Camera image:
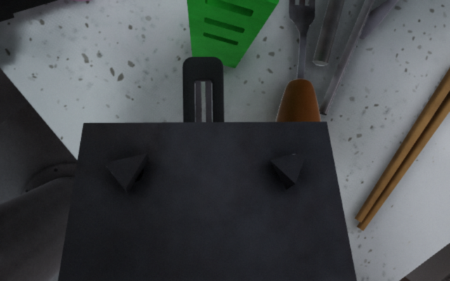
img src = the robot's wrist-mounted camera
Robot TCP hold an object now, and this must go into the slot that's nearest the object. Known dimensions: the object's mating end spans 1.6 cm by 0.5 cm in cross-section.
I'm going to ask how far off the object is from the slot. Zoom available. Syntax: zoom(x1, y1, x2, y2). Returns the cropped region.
zoom(150, 0, 340, 190)
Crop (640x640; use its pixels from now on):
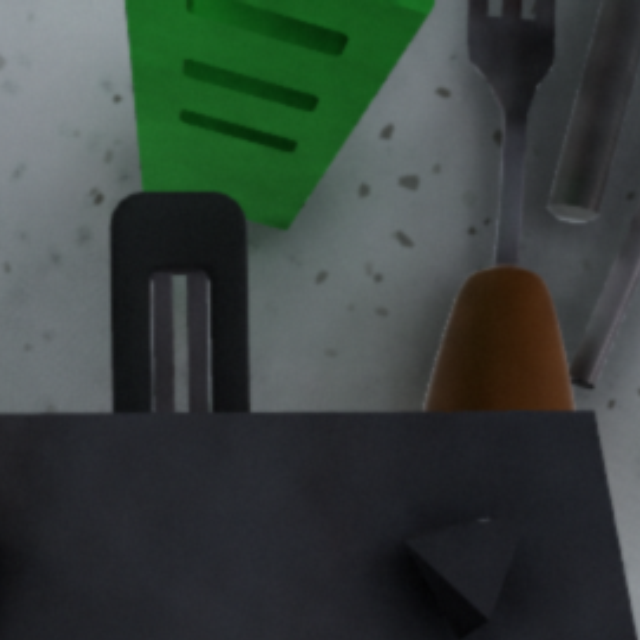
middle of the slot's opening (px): (250, 86)
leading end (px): (178, 195)
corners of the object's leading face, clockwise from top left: (116, 189), (238, 188), (238, 201), (121, 202)
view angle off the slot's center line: 70 deg
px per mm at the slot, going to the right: 8.3
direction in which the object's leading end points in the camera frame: [-0.02, -1.00, 0.00]
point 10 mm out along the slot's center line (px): (230, 167)
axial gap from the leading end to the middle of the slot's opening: 15.4 mm
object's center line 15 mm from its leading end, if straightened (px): (149, 320)
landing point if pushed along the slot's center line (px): (209, 66)

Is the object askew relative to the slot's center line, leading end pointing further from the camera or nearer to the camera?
further

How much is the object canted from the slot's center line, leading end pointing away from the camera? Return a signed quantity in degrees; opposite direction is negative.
4

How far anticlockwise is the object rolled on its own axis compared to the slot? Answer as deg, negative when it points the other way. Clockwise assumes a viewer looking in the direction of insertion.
4

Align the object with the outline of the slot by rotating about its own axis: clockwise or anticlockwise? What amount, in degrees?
4 deg clockwise

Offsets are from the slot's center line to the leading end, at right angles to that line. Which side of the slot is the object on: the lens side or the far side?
the lens side

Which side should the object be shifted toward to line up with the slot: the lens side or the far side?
the far side

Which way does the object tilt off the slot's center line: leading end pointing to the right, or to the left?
left

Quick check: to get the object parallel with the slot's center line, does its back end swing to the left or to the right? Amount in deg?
14 deg left
